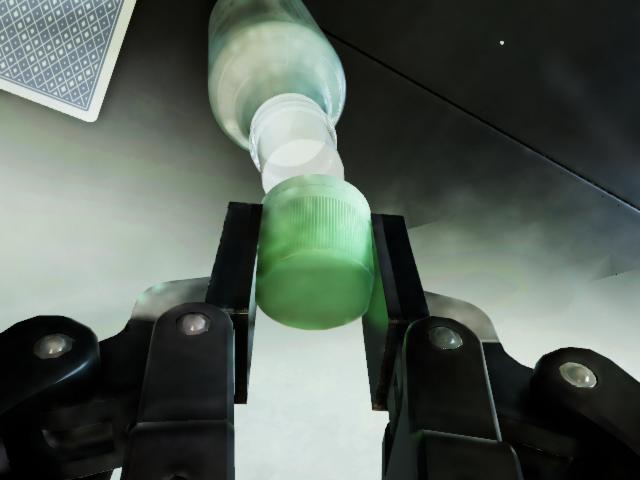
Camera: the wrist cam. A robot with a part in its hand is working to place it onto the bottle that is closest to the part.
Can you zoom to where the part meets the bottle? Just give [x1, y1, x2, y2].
[150, 80, 420, 350]
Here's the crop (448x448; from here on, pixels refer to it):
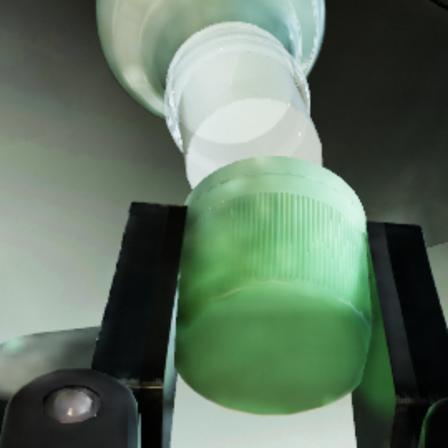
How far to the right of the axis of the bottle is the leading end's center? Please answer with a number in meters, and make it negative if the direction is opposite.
-0.0001
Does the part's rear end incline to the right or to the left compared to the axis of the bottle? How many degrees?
11 degrees left
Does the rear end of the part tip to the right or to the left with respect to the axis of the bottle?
left
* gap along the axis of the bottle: 0.0206 m
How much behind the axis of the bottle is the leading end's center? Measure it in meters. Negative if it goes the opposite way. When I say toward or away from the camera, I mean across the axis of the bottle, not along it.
-0.0001
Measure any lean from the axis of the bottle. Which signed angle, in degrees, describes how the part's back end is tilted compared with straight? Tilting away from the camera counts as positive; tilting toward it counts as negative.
+10°
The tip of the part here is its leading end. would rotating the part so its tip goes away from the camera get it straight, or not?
yes
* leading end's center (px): (273, 228)
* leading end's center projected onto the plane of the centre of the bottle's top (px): (253, 161)
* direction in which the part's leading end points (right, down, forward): [0.00, -0.70, 0.72]
